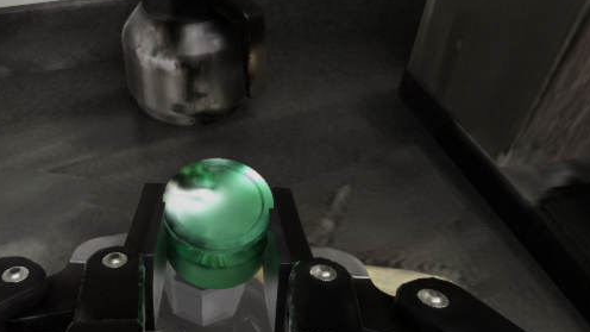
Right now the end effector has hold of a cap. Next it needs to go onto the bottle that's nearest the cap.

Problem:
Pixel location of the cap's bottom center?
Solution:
(215, 240)

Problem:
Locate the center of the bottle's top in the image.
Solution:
(203, 257)

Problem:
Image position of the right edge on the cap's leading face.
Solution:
(268, 241)

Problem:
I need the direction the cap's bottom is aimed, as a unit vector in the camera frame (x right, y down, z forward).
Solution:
[0.04, 0.71, 0.71]

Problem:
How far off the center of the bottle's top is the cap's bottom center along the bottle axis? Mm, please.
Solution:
4.9 mm

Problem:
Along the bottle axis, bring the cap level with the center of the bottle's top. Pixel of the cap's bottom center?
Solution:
(215, 251)

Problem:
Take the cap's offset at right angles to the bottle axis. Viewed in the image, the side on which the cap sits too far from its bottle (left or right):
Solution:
Right

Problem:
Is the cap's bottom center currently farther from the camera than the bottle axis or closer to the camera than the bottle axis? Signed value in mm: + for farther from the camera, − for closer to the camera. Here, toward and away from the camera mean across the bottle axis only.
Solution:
2.3

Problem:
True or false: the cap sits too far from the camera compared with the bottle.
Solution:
True

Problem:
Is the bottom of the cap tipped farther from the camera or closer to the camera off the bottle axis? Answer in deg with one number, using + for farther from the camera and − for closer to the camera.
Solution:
6

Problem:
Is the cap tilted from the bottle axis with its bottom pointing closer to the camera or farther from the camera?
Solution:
Farther
